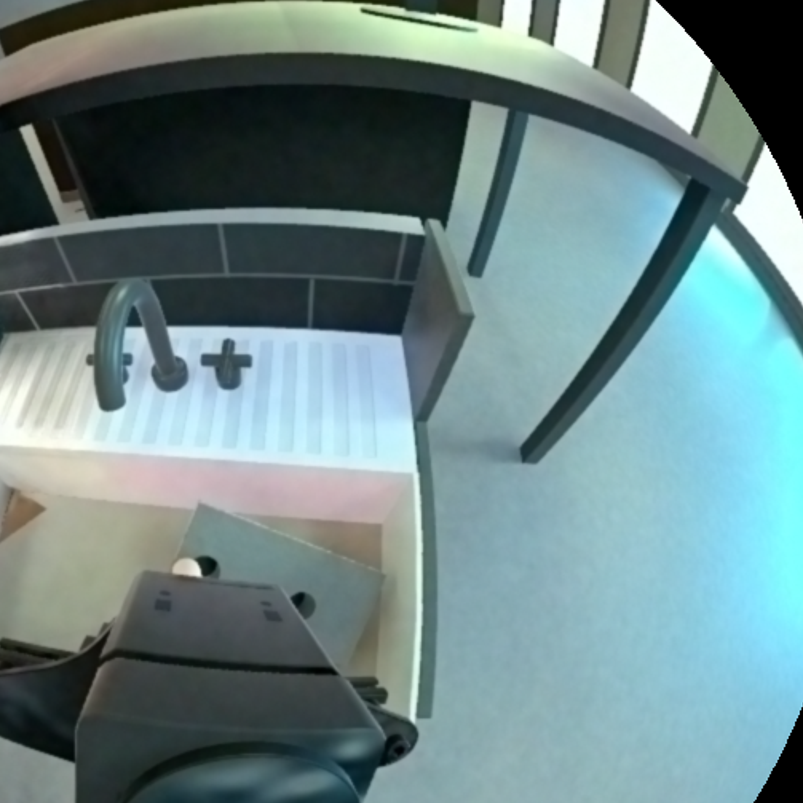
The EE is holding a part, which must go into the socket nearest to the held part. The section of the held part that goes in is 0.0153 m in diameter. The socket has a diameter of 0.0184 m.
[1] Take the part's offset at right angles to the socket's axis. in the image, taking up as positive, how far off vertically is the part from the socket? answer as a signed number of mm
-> +3.4 mm
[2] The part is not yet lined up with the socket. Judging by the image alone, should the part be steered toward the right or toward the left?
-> Toward the right
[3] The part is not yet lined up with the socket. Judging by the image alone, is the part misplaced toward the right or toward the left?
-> Toward the left
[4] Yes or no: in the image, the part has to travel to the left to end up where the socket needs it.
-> No
